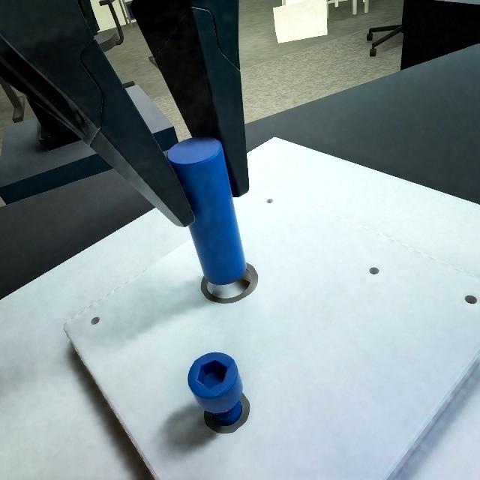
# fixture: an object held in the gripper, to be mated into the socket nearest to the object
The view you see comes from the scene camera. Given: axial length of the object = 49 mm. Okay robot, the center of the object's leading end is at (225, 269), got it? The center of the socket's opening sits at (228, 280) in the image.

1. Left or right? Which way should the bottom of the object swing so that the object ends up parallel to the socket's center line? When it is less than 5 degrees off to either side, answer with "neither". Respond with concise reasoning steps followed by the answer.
Bottom at (225, 269)
30 mm back along its center line: (207, 204)
If it were straight, that would be at (205, 203)
The difference has a component of 1.6 px right
At about 3.18 px/mm, that's 1.6 / 3.18 = 0.5 mm
Its top leans asin(0.5 / 30) = 1° that way, so its bottom points left
So: neither
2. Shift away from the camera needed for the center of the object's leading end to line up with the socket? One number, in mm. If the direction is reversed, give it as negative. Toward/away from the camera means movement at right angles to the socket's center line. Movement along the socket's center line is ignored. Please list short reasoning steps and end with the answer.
Bottom at (225, 269), socket at (228, 280)
Gap along the axis ≈ 6.0 mm
Pushed straight in, it lands at (228, 280)
Its miss has a component of 0.3 px farther from the camera
Scale that way ≈ 1.9 px/mm
Offset = 0.3 / 1.9 = 0.2 mm
So: -0.2
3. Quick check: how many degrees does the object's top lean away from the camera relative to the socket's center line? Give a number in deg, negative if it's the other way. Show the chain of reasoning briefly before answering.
Bottom at (225, 269)
30 mm back along its center line: (207, 204)
If it were straight, that would be at (205, 203)
The difference has a component of 1.6 px closer to the camera
At about 1.77 px/mm, that's 1.6 / 1.77 = 0.9 mm
Its top leans asin(0.9 / 30) = 2° that way, so its bottom points farther from the camera
So: -2
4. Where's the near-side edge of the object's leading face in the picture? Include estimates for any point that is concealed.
(229, 285)
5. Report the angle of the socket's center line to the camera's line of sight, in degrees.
44
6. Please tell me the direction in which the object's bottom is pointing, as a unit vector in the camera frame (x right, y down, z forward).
[0.15, 0.73, 0.67]
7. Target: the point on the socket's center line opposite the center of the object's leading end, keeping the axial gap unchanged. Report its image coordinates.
(225, 269)
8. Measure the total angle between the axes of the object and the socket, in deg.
2
